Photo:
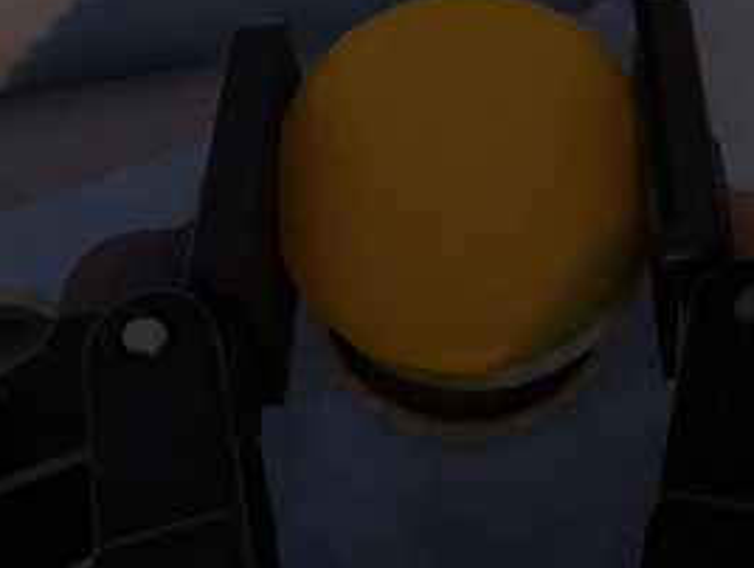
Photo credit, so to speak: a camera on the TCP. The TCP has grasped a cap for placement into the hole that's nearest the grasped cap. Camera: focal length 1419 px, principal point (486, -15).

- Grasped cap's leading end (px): (475, 206)
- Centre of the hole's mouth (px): (465, 269)
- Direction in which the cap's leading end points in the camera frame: [0.08, 0.39, 0.92]
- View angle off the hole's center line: 17 deg
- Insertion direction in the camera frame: [0.01, 0.48, 0.88]
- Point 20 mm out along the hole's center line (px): (462, 223)
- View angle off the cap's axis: 15 deg
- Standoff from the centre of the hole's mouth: 40.8 mm
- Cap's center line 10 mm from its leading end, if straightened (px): (474, 175)
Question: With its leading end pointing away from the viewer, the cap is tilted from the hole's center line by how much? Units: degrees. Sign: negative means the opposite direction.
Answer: 5
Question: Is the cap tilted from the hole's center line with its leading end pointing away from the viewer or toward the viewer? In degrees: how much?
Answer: 5 deg away
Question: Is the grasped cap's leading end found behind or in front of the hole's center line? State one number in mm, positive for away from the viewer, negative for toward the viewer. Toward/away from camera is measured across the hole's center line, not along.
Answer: -5.1
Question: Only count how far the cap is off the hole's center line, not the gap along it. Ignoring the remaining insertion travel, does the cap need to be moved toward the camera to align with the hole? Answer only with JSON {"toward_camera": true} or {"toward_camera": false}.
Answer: {"toward_camera": false}
